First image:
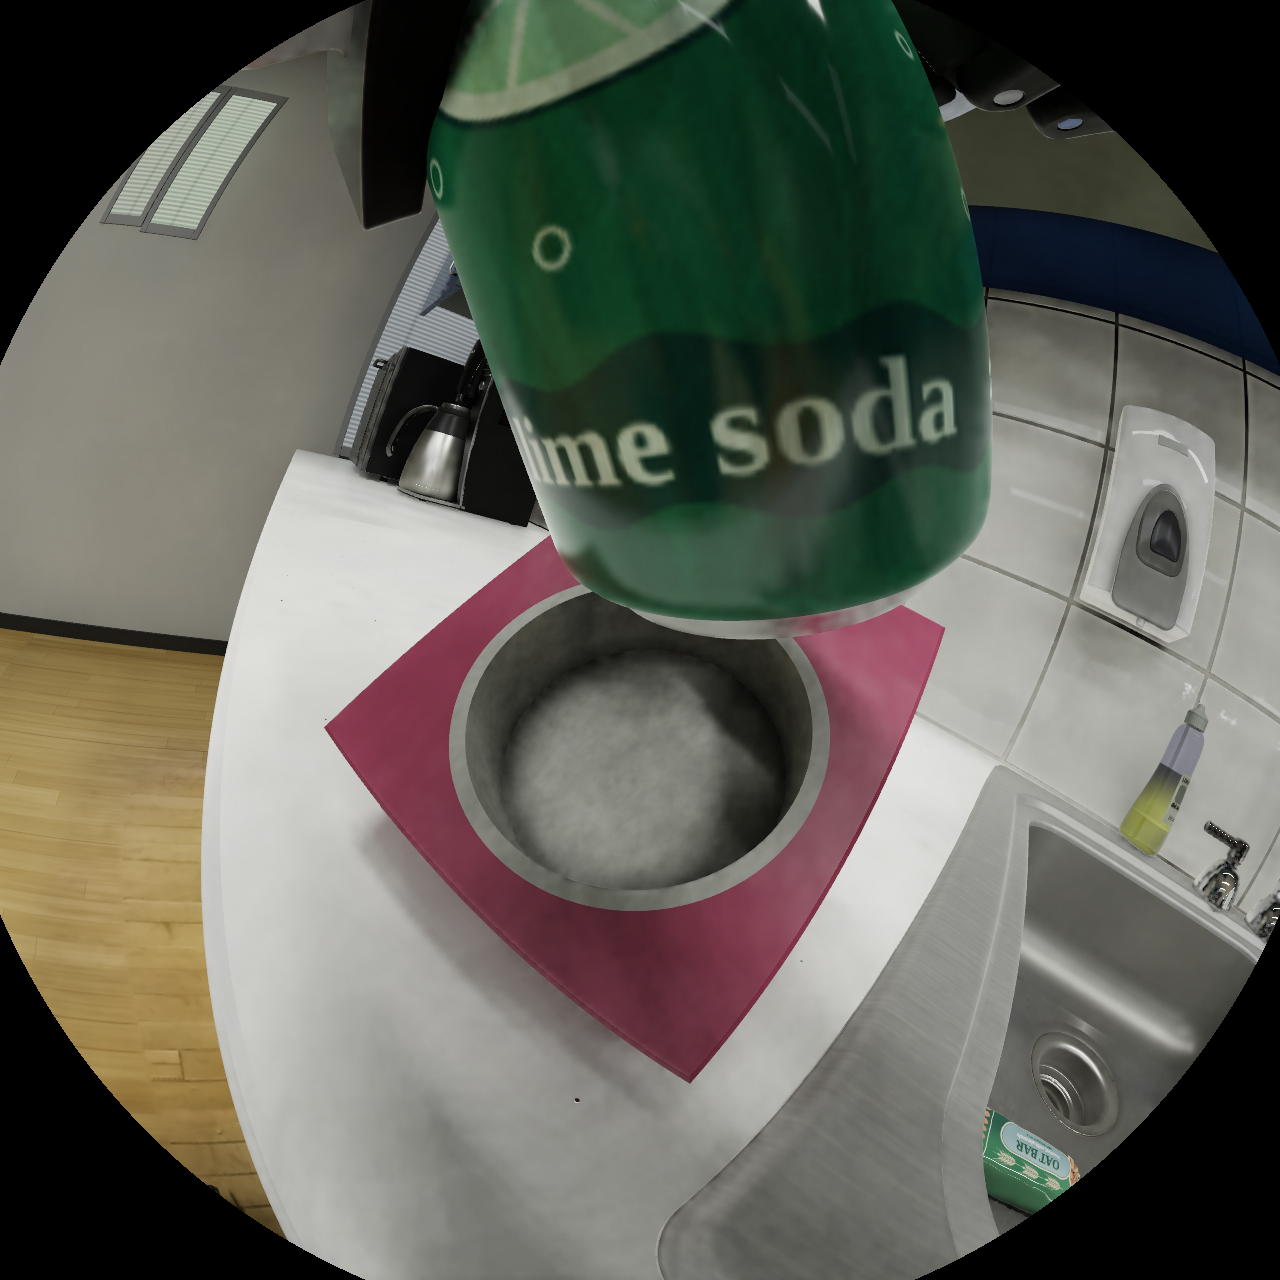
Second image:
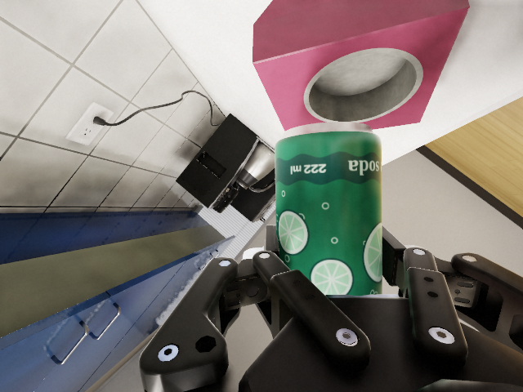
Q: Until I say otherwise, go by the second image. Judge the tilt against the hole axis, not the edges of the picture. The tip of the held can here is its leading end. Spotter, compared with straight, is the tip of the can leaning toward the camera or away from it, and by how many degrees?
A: Toward the camera, 18°
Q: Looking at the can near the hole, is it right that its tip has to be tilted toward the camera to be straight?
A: No
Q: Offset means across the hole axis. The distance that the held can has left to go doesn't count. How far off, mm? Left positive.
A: 21.0 mm
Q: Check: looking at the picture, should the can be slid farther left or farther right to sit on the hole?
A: Farther right
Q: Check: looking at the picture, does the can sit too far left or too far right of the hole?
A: Too far left
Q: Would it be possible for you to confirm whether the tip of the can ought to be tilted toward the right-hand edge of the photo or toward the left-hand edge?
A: It ought to be tilted toward the left-hand edge.
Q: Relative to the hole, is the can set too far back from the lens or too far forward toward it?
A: Too far forward toward the lens, 11.2 mm.
